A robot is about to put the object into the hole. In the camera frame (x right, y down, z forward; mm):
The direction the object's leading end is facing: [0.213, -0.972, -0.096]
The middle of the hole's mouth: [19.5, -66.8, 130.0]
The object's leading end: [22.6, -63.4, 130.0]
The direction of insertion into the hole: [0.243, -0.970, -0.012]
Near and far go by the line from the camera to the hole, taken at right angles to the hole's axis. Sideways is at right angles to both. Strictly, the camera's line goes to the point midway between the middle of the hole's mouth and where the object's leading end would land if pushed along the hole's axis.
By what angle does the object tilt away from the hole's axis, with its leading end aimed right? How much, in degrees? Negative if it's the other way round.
-2
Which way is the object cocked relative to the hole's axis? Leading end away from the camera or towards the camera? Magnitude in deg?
5° towards
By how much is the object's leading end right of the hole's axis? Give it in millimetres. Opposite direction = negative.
3.8
